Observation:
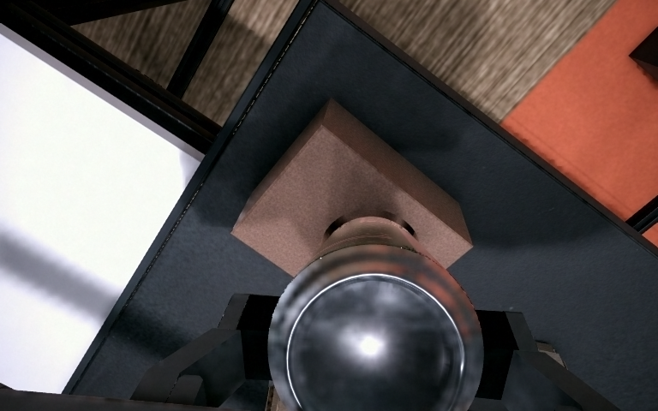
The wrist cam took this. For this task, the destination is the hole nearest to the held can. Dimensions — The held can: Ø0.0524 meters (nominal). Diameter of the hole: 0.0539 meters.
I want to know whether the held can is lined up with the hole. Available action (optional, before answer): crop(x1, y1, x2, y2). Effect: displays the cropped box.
crop(200, 71, 540, 411)
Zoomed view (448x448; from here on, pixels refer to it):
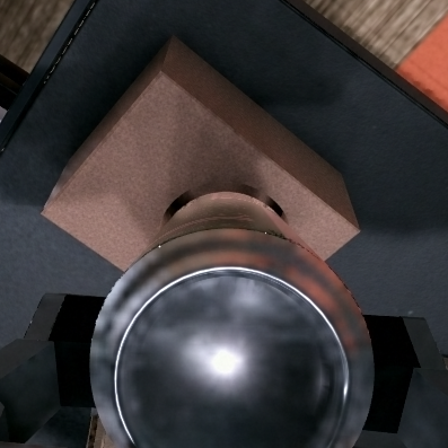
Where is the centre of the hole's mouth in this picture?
(224, 240)
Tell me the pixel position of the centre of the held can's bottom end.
(225, 257)
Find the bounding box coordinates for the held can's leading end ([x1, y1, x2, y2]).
[159, 191, 293, 323]
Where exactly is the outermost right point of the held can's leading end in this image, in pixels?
(293, 259)
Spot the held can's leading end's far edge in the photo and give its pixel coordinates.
(224, 323)
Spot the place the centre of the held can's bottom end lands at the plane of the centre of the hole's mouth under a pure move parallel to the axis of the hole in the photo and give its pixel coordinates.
(225, 240)
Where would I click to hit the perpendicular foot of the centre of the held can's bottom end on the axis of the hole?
(223, 257)
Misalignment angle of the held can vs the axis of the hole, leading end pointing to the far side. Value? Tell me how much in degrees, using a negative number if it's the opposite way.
26
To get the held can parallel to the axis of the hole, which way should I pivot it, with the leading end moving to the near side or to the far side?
Near side
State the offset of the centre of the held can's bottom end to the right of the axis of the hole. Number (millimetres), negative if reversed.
1
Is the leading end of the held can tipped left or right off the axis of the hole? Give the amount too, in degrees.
0°
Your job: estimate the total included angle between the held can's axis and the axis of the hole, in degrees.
26
